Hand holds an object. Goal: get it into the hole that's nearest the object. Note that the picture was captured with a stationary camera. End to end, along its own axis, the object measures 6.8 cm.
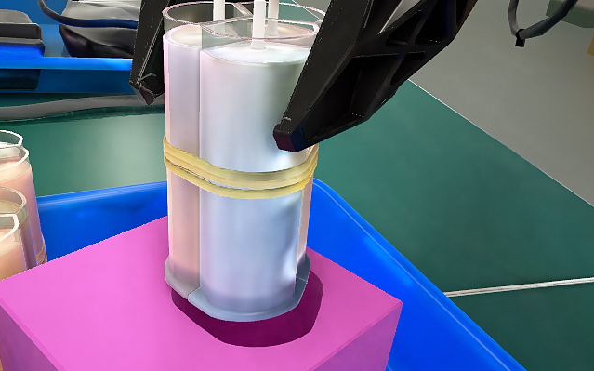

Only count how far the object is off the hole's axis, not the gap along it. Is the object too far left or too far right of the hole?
left
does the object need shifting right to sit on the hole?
yes
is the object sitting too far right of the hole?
no
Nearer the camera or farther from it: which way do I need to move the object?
Nearer the camera.
